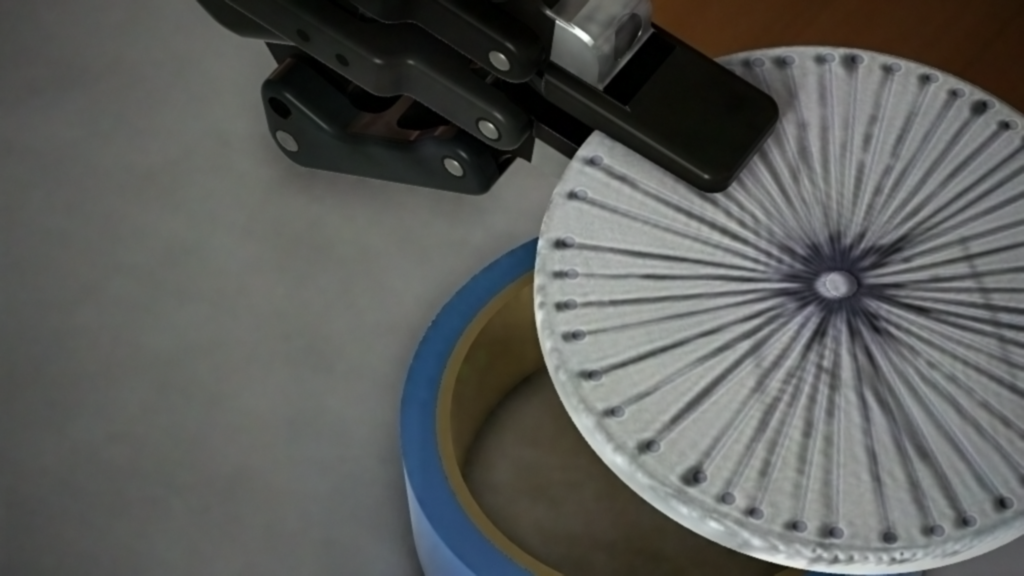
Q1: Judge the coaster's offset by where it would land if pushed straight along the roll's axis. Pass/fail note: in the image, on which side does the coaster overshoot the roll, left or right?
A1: Right
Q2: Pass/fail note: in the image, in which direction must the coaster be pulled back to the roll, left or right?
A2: Left
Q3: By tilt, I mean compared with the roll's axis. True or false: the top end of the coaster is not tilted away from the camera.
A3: True
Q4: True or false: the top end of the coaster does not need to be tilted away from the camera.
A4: False
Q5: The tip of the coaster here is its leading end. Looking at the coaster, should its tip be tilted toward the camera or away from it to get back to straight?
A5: toward
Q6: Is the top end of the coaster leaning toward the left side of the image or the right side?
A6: Right side
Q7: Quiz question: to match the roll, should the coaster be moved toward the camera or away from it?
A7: Toward it
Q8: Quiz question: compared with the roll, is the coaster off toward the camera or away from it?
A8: Away from it
